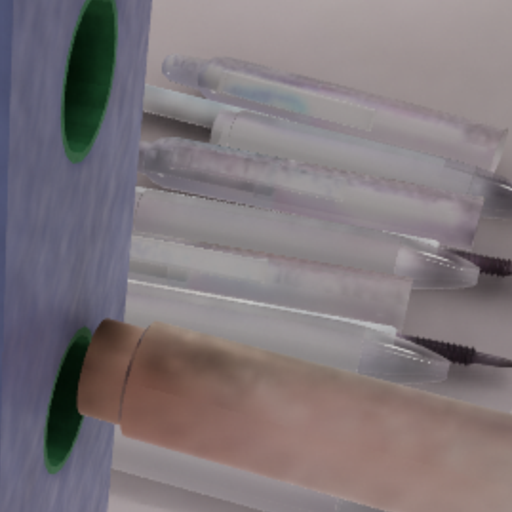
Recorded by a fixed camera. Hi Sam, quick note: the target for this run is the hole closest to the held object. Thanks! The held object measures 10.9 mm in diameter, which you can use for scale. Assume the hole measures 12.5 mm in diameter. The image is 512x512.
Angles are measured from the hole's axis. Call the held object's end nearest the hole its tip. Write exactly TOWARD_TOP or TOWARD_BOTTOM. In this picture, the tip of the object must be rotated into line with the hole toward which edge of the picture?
TOWARD_BOTTOM
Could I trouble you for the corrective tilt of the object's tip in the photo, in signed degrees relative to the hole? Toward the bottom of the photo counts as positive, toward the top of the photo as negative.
+2°
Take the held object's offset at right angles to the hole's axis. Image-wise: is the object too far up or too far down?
Too far up
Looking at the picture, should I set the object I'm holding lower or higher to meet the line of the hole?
lower
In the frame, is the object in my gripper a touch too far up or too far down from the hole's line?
up
